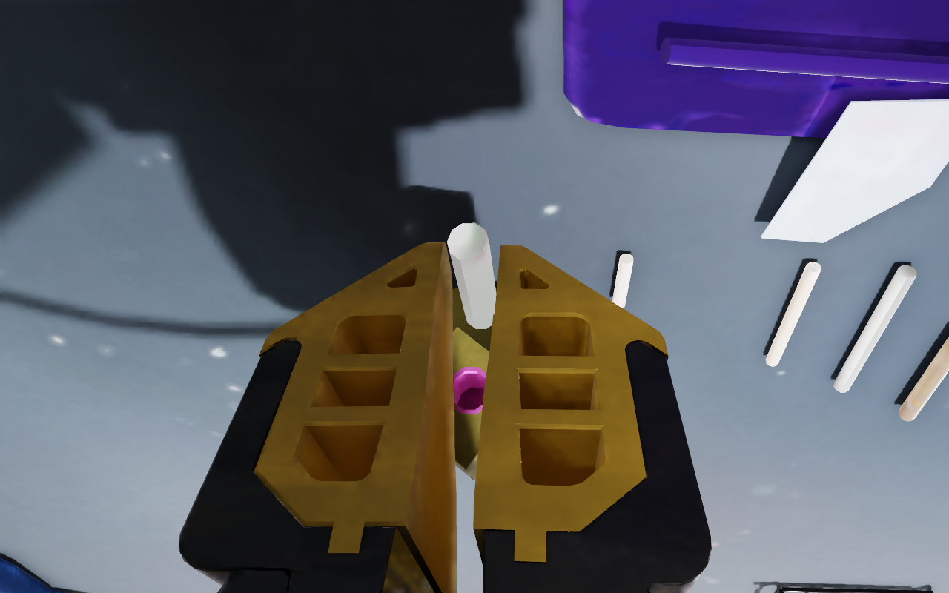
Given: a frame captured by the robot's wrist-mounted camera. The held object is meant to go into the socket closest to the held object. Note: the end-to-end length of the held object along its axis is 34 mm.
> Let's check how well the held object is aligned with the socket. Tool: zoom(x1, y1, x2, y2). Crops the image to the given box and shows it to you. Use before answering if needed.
zoom(390, 240, 600, 450)
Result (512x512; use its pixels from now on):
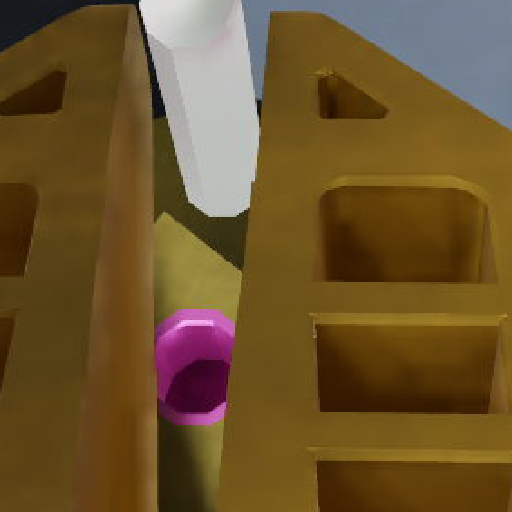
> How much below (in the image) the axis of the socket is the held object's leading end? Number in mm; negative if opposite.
-11
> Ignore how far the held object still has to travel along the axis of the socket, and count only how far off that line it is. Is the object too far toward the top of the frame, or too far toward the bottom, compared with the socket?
Too far toward the top
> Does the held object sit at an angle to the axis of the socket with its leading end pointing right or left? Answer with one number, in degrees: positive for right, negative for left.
1
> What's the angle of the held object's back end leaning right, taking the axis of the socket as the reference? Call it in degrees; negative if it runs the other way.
-1
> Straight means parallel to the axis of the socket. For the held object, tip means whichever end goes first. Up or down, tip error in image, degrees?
Down 5°
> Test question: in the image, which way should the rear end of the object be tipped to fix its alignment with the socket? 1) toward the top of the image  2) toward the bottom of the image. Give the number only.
2
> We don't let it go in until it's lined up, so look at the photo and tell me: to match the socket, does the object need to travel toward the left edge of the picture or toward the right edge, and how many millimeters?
Toward the left edge, 4 mm
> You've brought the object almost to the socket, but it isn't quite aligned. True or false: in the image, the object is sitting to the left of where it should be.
False
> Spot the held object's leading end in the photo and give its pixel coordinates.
(224, 179)
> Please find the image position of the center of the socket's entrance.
(195, 366)
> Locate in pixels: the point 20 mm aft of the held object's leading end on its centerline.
(205, 83)
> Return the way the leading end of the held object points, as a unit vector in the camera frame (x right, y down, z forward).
[0.08, 0.37, 0.93]
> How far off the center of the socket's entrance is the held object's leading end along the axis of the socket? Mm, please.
Can't tell exactly when looking along the axis: roughly 19 to 39 mm. A side view would settle it.
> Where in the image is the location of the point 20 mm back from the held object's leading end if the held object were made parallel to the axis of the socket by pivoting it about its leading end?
(211, 105)
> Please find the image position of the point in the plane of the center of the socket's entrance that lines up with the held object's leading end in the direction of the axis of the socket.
(238, 256)
